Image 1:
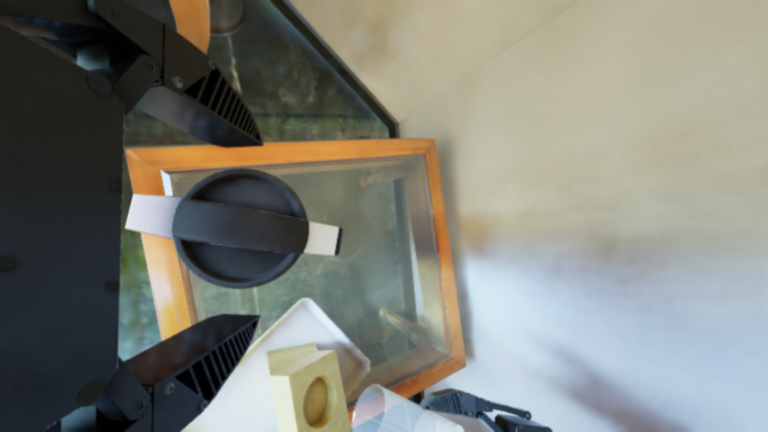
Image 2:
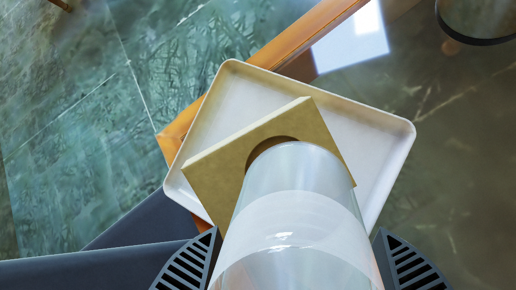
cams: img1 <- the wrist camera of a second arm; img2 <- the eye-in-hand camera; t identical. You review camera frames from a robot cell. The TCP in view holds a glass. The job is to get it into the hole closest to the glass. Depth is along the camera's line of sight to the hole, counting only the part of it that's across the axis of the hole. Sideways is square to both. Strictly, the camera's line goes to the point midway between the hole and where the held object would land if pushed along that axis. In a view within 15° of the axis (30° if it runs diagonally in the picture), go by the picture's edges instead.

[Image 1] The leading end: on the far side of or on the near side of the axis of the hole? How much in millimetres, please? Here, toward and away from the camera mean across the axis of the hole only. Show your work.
Image 1: leading end at [369, 412], hole at [321, 400]
Image 2: leading end at [296, 195], hole at [281, 171]
Let g be the gap along the axis, d the offset away from image 1's camera, and s the offset downward in image 1
s ≈ 8.9 mm
In image 1 it looks 65.9 mm out along the axis: 0.67 g + 0.74 d - 0.01 s = 65.9
In image 2 it looks -1.9 mm across the axis (right is positive): -0.65 d - 0.76 s = -1.9
Solving: g = 106.8 mm, d = -7.5 mm
=> 7.5 mm to the near side
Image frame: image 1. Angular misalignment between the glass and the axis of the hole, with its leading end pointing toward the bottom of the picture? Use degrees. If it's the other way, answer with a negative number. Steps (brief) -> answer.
Leading end at [369, 412]
50 mm back along its center line: [400, 427]
If it were straight, that would be at [401, 416]
The difference has a component of 11.4 px toward the bottom of the picture
At about 1.02 px/mm, that's 11.4 / 1.02 = 11.2 mm
Its tail end leans asin(11.2 / 50) = 13° that way, so its leading end points toward the top of the picture
=> -13
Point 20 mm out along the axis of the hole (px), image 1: [330, 401]
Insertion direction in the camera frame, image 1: [-0.80, 0.30, 0.52]
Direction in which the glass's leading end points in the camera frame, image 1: [-0.78, 0.10, 0.62]
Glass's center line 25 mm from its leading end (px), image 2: [296, 209]
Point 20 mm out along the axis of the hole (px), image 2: [285, 176]
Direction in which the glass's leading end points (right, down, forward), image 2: [0.12, -0.14, 0.98]
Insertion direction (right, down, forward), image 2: [-0.10, -0.13, 0.99]
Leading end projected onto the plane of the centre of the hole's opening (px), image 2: [272, 163]
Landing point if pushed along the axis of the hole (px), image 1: [316, 407]
